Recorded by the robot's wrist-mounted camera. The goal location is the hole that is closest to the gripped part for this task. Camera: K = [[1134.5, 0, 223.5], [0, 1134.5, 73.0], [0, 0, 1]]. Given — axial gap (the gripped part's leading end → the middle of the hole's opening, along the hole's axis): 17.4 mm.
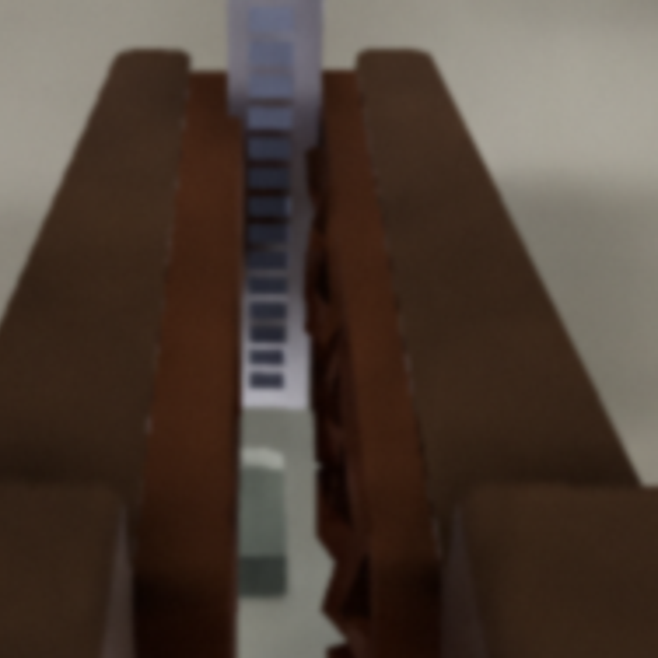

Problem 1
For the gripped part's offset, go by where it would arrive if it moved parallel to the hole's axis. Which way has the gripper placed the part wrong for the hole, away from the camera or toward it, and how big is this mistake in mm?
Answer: Away from the camera, 0.8 mm.
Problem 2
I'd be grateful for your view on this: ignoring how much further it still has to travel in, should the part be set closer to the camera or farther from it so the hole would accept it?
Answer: closer
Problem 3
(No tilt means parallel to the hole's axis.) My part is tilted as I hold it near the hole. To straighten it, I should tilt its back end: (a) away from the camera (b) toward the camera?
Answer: b
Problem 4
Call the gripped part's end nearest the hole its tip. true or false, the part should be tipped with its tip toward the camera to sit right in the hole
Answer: false
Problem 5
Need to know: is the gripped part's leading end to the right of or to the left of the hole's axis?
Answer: Right
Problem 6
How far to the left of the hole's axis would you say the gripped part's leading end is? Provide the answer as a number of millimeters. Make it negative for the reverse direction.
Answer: -5.5
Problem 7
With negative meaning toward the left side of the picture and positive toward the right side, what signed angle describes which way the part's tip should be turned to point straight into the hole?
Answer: +9.0°
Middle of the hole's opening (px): (227,520)
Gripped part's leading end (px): (269,363)
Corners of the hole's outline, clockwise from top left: (174,453), (284,446), (287,596), (165,601)
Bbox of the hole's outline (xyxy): [165, 446, 287, 601]
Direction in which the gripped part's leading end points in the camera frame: [0.01, 0.83, 0.55]
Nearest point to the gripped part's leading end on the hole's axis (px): (190,395)
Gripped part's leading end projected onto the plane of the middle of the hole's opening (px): (295,491)
